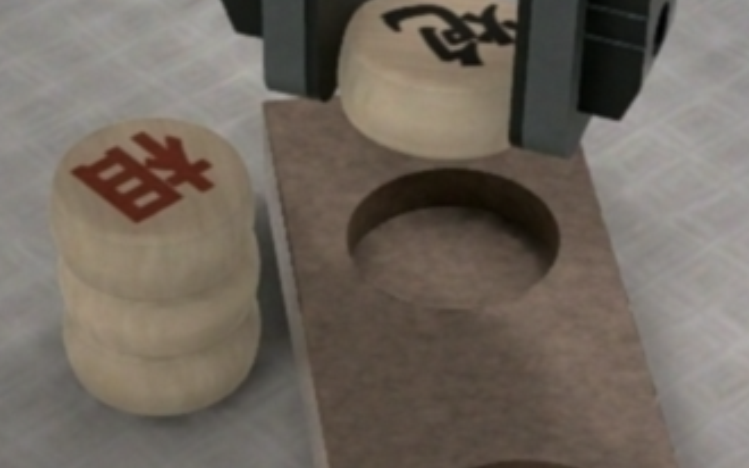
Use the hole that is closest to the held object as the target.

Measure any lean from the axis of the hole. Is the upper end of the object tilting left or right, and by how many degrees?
Right, 3 degrees
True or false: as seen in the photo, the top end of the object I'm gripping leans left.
False
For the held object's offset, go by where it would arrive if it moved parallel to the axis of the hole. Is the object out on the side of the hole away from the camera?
No
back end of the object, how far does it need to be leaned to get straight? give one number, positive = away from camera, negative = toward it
-7°
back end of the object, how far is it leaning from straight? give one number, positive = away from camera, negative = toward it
+7°
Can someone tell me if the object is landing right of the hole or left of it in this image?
It's landing left of it.
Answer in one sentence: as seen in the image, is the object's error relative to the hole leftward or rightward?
Its error is leftward.
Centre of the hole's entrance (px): (453, 236)
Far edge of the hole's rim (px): (454, 168)
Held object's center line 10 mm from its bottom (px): (446, 36)
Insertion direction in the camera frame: [-0.02, 0.74, 0.67]
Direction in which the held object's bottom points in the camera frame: [-0.07, 0.82, 0.56]
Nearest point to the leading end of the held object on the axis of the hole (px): (456, 58)
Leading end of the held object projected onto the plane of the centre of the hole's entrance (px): (437, 290)
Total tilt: 8 deg
